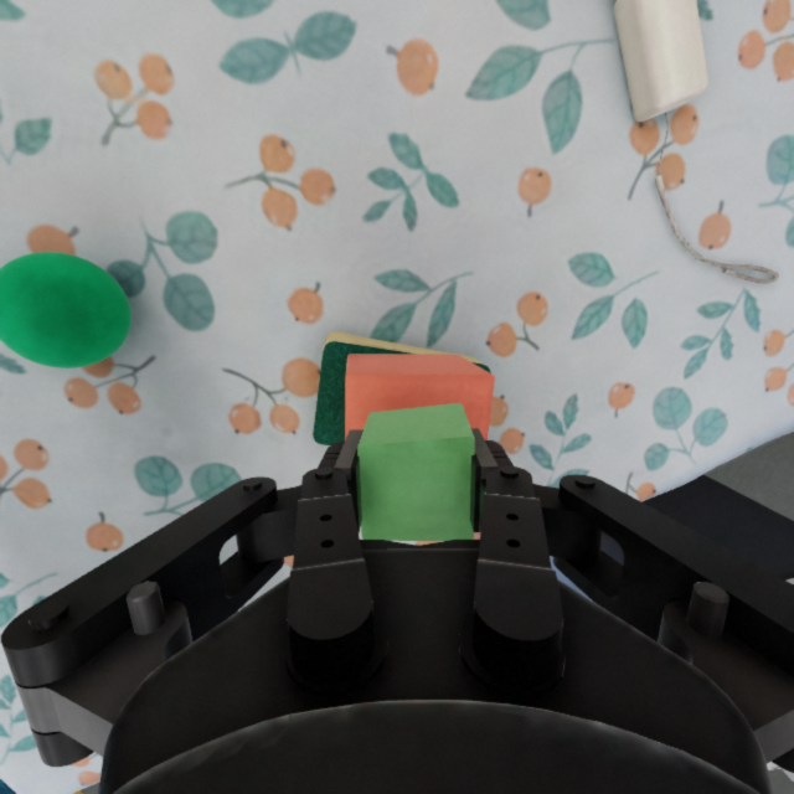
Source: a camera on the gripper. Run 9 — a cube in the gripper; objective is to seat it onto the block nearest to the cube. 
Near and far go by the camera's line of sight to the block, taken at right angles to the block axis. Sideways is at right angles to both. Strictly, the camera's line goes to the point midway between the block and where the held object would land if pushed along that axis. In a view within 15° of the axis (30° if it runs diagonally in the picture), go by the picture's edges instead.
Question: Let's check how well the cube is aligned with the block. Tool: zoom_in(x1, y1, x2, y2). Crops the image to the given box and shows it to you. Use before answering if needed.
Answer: zoom_in(250, 250, 560, 560)
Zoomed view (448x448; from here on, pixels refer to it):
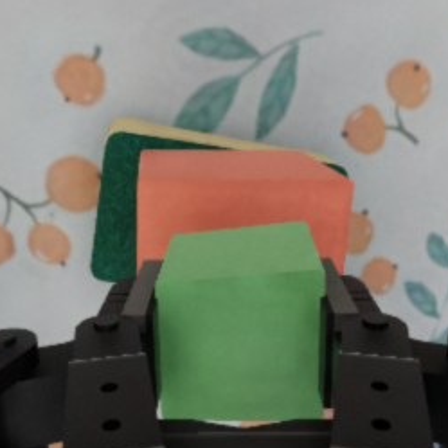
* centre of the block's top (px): (242, 285)
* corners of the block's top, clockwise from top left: (136, 176), (355, 180), (336, 381), (135, 385)
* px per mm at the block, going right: 3.0
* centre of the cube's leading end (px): (239, 285)
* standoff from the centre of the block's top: 25.0 mm
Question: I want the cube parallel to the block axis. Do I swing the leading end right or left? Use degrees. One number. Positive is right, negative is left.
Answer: -6
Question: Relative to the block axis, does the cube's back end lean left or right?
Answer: left
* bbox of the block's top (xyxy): [135, 176, 355, 385]
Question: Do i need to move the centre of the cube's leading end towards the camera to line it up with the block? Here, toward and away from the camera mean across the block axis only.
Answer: no
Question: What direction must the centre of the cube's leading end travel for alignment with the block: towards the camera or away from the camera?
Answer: away
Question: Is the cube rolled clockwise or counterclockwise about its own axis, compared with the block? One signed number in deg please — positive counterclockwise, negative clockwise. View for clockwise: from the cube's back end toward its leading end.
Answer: 3
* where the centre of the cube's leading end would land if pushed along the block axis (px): (228, 257)
